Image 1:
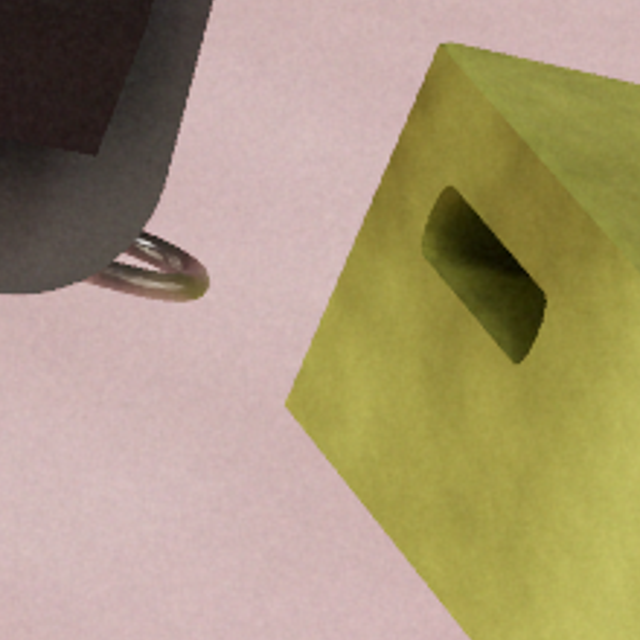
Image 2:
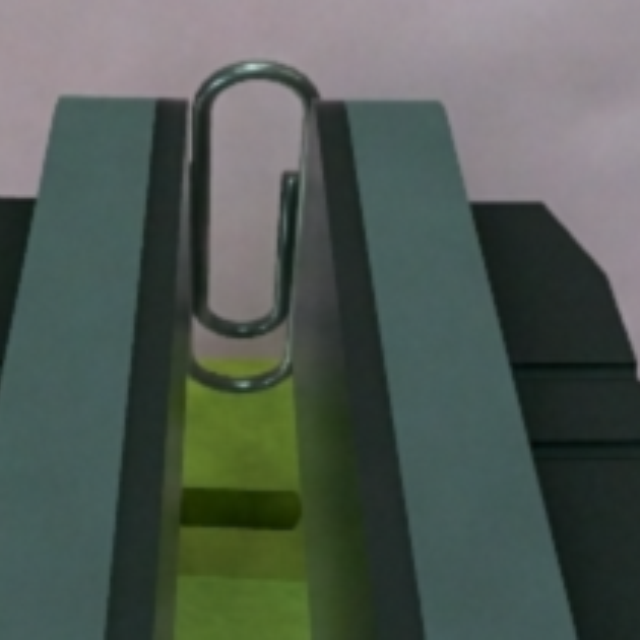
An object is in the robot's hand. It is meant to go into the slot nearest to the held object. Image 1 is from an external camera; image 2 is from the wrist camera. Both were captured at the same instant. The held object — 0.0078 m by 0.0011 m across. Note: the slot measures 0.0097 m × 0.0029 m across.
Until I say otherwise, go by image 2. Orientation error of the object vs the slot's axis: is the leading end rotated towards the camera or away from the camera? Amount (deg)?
away, 5°
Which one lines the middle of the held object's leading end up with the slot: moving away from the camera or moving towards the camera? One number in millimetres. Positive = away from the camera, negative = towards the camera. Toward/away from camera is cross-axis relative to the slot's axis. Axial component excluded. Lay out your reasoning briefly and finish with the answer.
Image 2: leading end at (237,390), slot at (232,508)
Image 1: leading end at (207,279), slot at (483,273)
Let g be the gap along the axis, d the offset away from image 2's camera, and s the offset to the right in image 2
s ≈ 3.0 mm
In image 2 it looks 6.6 mm out along the axis: 0.53 g + 0.85 d - 0.03 s = 6.6
In image 1 it looks 9.4 mm out along the axis: 0.86 g - 0.04 d + 0.51 s = 9.4
Solving: g = 9.2 mm, d = 2.1 mm
=> -2.1
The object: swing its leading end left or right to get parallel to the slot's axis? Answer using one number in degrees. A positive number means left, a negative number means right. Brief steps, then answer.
Leading end at (237,390)
20 mm back along its center line: (246,177)
If it were straight, that would be at (165,179)
The difference has a component of 76.1 px right
At about 18.1 px/mm, that's 76.1 / 18.1 = 4.2 mm
Its back end leans asin(4.2 / 20) = 12° that way, so its leading end points left
=> -12
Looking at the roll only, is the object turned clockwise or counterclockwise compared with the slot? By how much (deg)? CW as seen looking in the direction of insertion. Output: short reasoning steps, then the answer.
Across its leading end, its midline runs from (191,389) to (283,391)
Matched to the slot, that would run from (192,383) to (282,396)
So it's rolled about 9° counterclockwise
=> counterclockwise, 9°
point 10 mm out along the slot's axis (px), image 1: (242,222)
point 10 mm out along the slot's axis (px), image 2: (200,425)
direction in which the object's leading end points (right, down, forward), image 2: [-0.03, 0.77, 0.64]
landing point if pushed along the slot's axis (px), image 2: (264,468)
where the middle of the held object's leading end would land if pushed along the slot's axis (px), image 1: (431,326)
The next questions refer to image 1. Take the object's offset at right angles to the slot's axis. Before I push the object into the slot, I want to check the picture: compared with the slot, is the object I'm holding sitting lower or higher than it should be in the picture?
lower
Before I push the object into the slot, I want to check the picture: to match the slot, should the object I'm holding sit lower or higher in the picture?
higher
